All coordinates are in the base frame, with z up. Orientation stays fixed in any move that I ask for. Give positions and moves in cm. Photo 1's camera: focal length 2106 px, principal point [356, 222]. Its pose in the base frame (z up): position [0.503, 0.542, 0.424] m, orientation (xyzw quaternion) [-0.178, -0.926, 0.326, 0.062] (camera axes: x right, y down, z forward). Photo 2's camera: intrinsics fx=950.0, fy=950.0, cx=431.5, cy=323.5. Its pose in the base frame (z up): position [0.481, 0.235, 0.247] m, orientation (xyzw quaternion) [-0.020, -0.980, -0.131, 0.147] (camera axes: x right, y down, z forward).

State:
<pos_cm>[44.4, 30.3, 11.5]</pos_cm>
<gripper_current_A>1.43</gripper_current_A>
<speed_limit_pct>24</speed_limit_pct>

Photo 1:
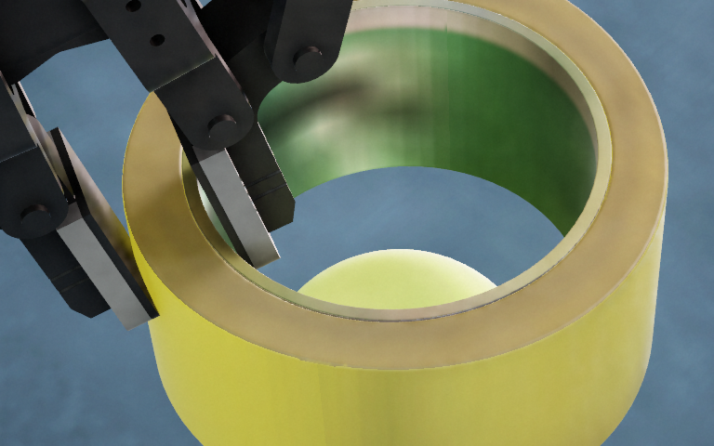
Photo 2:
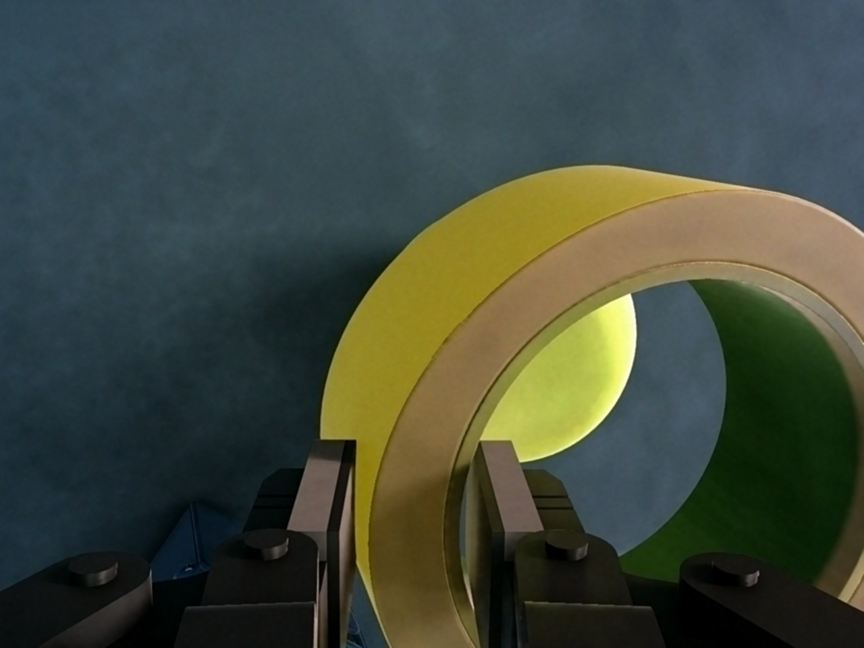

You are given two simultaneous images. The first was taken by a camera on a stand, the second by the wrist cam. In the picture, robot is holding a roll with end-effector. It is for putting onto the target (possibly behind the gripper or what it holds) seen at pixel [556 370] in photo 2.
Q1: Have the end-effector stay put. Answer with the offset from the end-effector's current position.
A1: [0.0, 0.0, 0.0]

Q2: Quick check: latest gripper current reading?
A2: 1.43 A

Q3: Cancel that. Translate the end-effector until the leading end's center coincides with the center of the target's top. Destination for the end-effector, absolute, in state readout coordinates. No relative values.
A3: [44.2, 29.7, 10.5]
